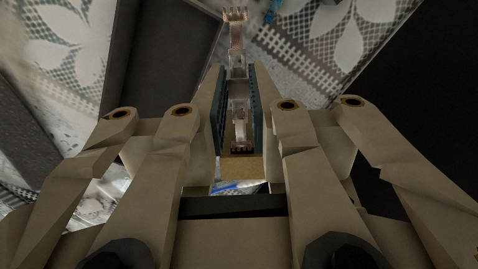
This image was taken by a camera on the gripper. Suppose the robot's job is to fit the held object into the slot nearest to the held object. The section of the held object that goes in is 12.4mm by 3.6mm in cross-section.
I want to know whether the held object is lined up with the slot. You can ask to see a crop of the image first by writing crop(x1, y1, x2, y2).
crop(180, 90, 280, 190)
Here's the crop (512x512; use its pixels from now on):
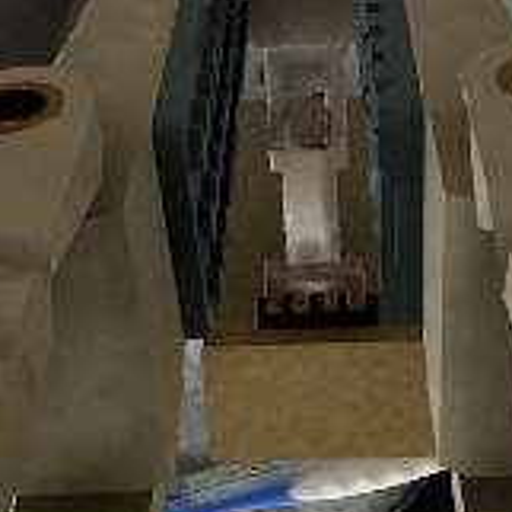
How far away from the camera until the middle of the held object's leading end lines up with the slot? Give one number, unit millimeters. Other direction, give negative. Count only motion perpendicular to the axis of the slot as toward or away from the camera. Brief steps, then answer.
Leading end at (315, 306), slot at (316, 311)
Gap along the axis ≈ 0.9 mm
Pushed straight in, it lands at (315, 312)
Its miss has a component of 0.7 px towards the camera
Scale that way ≈ 4.57 px/mm
Offset = 0.7 / 4.57 = 0.2 mm
So: +0.2
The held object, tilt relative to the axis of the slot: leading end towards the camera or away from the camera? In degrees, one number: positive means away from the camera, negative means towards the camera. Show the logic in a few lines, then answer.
If it were straight, the held object would be seen about 54° from end-on
It's seen about 60° from end-on
Its tail end leans 60 - 54 = 6° away from the camera, so its leading end points towards the camera
So: -6
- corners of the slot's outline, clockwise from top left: (256, 296), (377, 293), (380, 326), (253, 330)
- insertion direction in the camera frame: [0.03, 0.85, 0.53]
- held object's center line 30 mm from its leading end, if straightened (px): (308, 94)
